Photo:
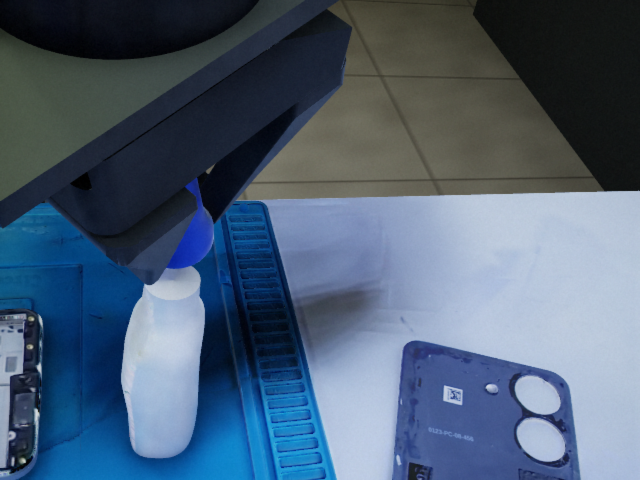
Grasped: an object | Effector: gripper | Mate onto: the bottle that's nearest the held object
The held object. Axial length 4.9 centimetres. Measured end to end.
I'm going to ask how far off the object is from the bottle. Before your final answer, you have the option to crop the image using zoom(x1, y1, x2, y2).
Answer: zoom(70, 170, 240, 340)
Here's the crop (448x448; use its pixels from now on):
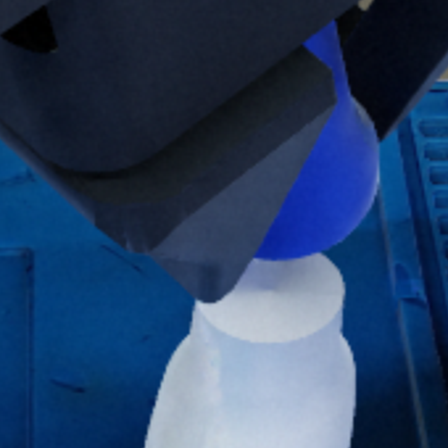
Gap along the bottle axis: 19 mm
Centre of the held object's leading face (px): x=279, y=180

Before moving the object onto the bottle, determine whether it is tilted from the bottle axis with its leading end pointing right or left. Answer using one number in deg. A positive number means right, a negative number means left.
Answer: 1.3
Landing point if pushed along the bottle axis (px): x=275, y=291
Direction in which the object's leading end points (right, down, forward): [-0.16, 0.54, 0.83]
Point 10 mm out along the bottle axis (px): x=273, y=232

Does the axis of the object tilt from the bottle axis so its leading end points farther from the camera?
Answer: Yes

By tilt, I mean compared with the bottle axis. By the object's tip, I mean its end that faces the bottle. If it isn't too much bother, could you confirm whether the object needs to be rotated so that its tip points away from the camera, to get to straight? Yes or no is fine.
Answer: No
